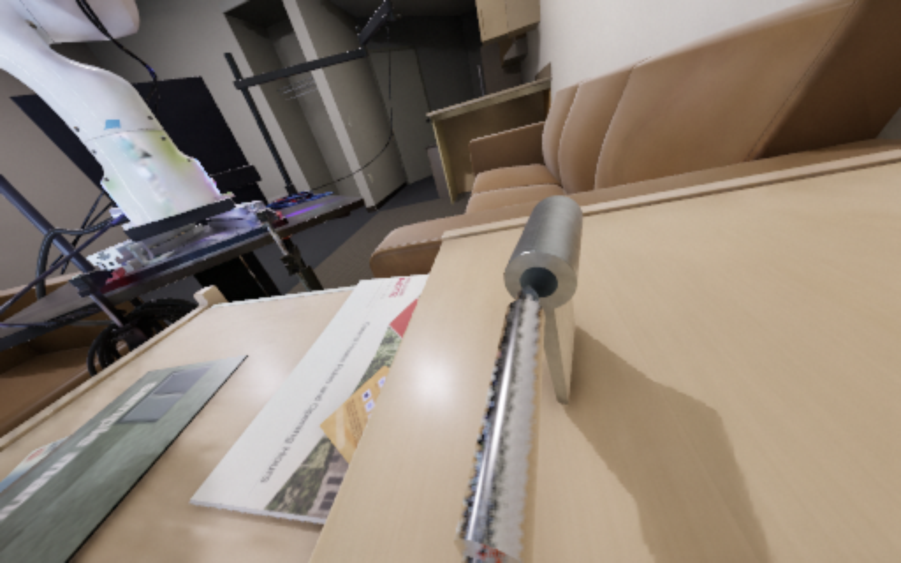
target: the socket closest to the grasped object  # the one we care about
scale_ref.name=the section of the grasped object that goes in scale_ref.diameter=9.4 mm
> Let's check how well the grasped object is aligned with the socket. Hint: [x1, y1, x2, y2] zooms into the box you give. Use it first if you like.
[440, 190, 620, 370]
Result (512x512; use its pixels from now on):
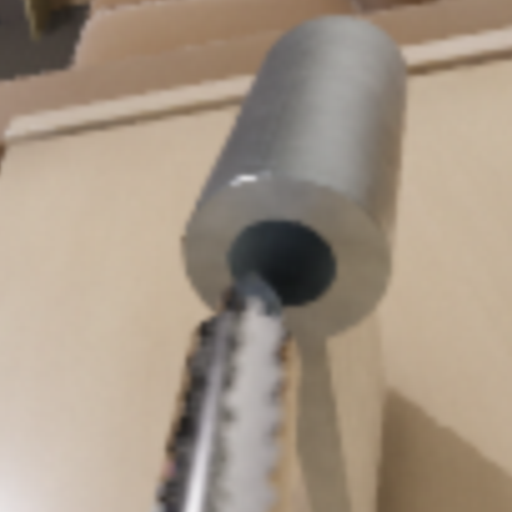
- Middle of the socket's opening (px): (280, 264)
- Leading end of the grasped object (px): (253, 277)
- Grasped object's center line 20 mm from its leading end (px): (233, 419)
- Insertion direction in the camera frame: [0.39, -0.56, 0.73]
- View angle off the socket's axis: 35.3°
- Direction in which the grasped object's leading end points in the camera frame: [0.31, -0.54, 0.78]
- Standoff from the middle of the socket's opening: 0.49 cm
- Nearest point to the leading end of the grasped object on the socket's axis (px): (272, 292)
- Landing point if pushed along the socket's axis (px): (261, 250)
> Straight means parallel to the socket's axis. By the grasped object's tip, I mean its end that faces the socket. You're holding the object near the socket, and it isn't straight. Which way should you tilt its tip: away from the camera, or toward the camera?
toward
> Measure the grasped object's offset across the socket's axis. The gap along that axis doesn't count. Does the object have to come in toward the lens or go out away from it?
out
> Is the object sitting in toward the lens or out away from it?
in
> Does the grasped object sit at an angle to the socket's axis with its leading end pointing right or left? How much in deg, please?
Left, 5.3°
